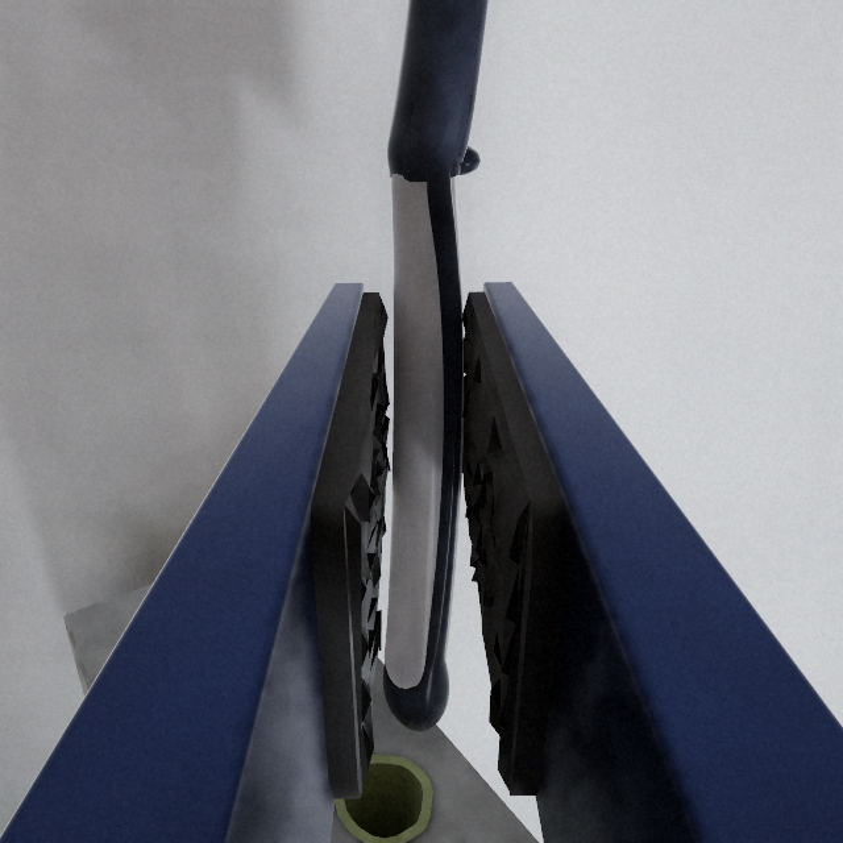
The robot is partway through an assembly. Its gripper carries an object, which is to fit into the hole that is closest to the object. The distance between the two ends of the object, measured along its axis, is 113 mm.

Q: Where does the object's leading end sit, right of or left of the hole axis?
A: Right
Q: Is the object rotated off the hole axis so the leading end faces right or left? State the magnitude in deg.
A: 0 deg
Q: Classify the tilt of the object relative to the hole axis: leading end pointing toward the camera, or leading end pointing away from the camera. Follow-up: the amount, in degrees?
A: 1 deg away
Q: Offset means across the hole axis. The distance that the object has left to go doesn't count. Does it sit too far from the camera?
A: Yes.
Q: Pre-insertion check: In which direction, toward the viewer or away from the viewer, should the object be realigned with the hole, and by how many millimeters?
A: Toward the viewer, 8 mm
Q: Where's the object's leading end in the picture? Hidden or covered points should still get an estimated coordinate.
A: (415, 711)
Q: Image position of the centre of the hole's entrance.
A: (383, 797)
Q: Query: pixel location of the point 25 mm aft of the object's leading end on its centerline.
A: (418, 585)
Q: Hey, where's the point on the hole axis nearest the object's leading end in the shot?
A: (383, 753)
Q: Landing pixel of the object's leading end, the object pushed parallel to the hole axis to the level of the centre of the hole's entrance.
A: (414, 754)
